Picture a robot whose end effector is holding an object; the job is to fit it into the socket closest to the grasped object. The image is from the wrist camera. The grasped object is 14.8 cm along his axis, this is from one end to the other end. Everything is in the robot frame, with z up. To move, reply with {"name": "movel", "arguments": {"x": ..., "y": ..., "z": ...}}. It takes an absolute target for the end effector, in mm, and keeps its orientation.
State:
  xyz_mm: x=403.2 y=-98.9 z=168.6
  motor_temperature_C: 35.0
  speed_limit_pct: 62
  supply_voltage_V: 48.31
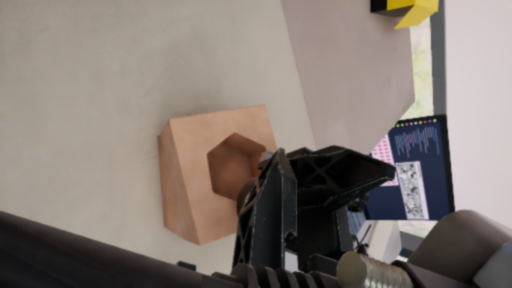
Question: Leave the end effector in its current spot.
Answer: {"name": "movel", "arguments": {"x": 403.2, "y": -98.9, "z": 168.6}}
